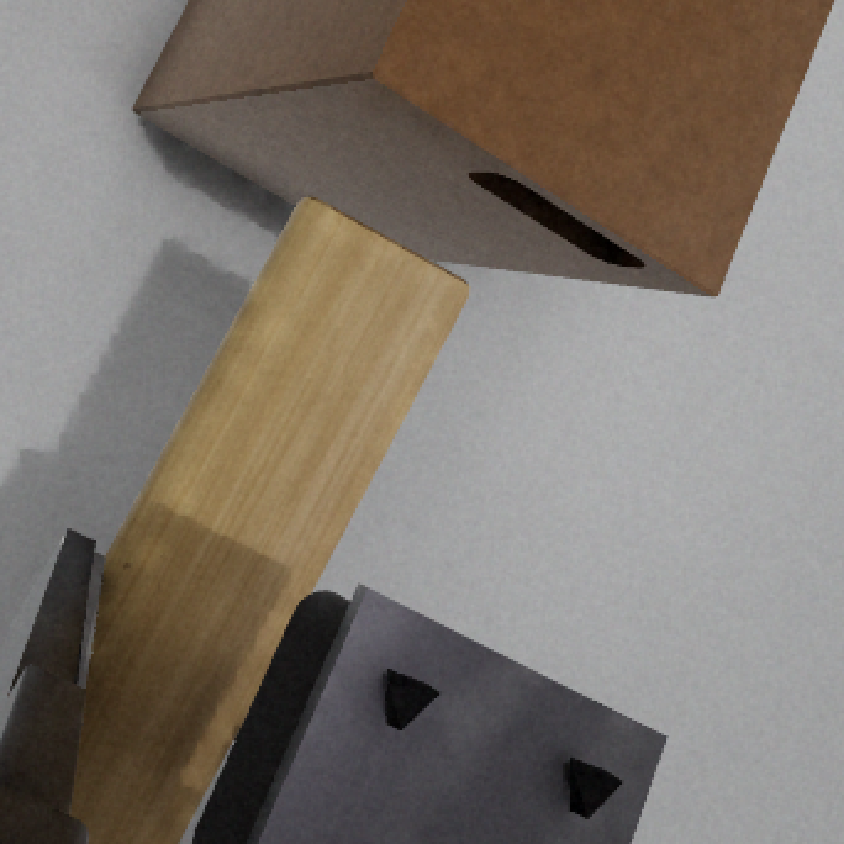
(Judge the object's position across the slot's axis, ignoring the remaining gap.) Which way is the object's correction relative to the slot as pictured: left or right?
Right
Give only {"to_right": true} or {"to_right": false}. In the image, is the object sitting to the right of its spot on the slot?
{"to_right": false}
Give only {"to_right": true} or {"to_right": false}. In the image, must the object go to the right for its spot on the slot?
{"to_right": true}
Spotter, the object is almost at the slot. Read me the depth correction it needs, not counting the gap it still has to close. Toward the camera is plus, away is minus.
-2 mm
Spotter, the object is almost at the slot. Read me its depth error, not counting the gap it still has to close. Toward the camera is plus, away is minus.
+2 mm
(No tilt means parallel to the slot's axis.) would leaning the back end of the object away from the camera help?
no
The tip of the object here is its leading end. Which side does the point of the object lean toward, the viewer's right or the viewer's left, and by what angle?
The viewer's right, 3.8°
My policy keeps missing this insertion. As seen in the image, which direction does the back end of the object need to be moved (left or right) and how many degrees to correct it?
Right, 3.8 degrees
